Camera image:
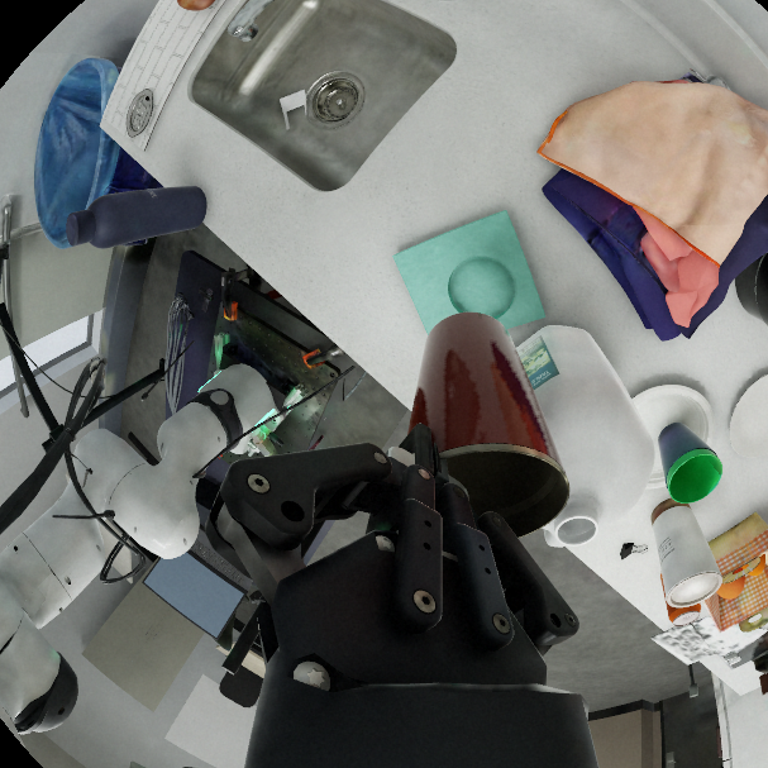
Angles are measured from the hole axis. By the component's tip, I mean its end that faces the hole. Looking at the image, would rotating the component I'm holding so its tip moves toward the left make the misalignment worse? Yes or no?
Yes

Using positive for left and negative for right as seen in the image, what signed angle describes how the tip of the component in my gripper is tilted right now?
11.0°

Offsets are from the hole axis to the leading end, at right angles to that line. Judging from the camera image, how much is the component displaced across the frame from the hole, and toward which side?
3 mm toward the right

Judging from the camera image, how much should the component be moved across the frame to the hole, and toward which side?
3 mm toward the left

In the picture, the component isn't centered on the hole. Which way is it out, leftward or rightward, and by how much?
Rightward, 3 mm

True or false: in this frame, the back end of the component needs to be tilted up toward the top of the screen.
True

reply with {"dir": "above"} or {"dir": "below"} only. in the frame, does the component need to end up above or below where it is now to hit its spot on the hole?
{"dir": "above"}

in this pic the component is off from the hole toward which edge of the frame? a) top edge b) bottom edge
b

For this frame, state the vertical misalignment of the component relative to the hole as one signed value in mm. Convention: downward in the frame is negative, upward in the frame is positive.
-21 mm
